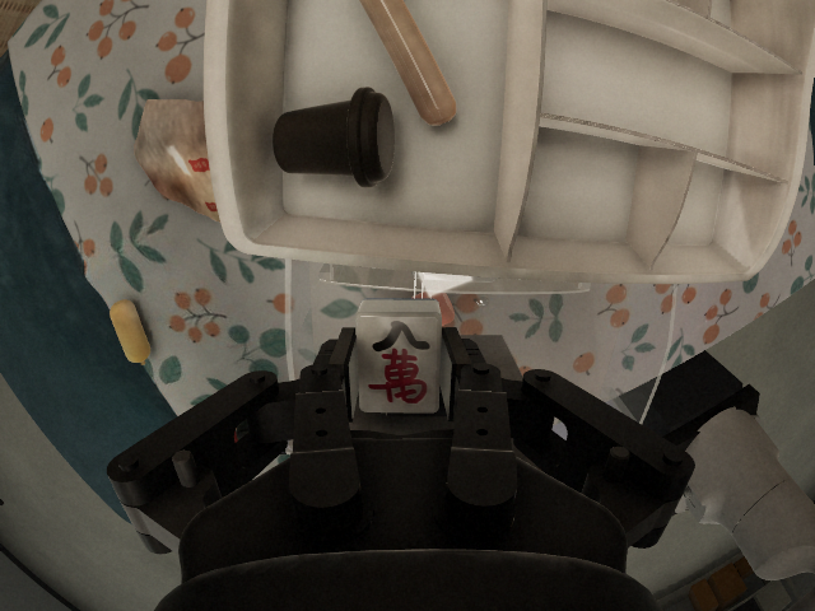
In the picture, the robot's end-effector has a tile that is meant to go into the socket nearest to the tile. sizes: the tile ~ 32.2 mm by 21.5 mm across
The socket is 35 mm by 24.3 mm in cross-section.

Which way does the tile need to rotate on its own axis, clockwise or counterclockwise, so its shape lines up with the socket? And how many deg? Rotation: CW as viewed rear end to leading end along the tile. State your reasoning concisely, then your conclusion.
Across its leading end, its midline runs from (363, 400) to (436, 401)
Matched to the socket, that would run from (362, 401) to (436, 400)
So it's rolled about 2° clockwise
So: Counterclockwise, 2°
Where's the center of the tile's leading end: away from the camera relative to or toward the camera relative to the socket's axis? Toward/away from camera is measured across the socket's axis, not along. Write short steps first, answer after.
Leading end at (399, 401), socket at (426, 399)
Gap along the axis ≈ 2.6 mm
Pushed straight in, it lands at (399, 406)
Its miss has a component of 7.6 px toward the camera
Scale that way ≈ 1.38 px/mm
Offset = 7.6 / 1.38 = 5.5 mm
So: Toward
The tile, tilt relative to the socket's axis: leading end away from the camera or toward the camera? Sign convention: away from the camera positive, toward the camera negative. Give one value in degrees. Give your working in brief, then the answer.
Leading end at (399, 401)
30 mm back along its center line: (399, 335)
If it were straight, that would be at (401, 339)
The difference has a component of 4.6 px away from the camera
At about 1.2 px/mm, that's 4.6 / 1.2 = 3.8 mm
Its rear end leans asin(3.8 / 30) = 7° that way, so its leading end points toward the camera
So: -7
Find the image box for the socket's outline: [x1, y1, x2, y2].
[385, 383, 469, 416]
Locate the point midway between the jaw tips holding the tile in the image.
(399, 355)
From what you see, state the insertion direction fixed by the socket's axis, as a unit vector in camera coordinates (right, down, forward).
[-0.03, 0.92, 0.40]
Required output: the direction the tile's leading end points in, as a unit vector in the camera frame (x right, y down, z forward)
[0.00, 0.96, 0.28]
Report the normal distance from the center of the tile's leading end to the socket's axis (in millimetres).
12.6 mm
